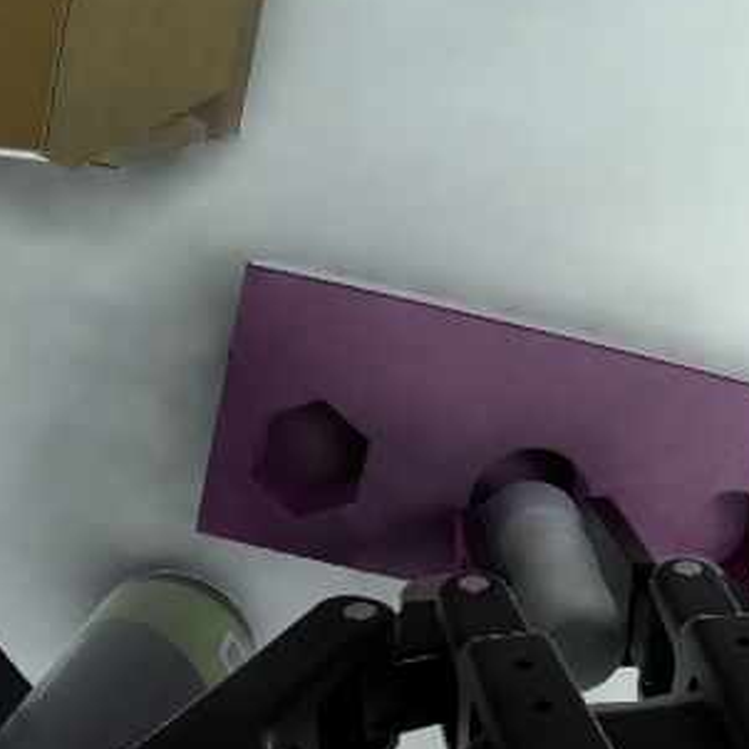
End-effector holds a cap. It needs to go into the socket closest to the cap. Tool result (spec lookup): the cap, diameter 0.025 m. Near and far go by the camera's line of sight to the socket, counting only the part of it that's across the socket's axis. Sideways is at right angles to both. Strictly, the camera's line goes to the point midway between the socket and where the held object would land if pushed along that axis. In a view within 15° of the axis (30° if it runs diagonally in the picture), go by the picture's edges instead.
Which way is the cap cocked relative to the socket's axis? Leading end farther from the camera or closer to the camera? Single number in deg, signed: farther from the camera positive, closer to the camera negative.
-4
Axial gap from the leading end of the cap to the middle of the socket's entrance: 0.10 cm
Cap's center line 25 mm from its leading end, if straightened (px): (545, 575)
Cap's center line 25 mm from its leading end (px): (547, 583)
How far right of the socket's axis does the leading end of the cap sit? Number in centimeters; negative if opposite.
-0.31
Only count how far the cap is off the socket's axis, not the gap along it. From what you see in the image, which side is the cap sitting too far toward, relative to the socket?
The left
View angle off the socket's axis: 21°
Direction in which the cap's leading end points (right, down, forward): [0.03, -0.22, 0.97]
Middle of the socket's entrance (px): (530, 508)
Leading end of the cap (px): (526, 531)
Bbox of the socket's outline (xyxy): [468, 447, 591, 566]
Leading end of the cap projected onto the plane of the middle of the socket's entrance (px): (525, 529)
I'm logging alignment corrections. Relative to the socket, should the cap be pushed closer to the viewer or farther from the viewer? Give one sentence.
It should be pushed closer to the viewer.
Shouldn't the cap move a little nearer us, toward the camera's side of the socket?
Yes
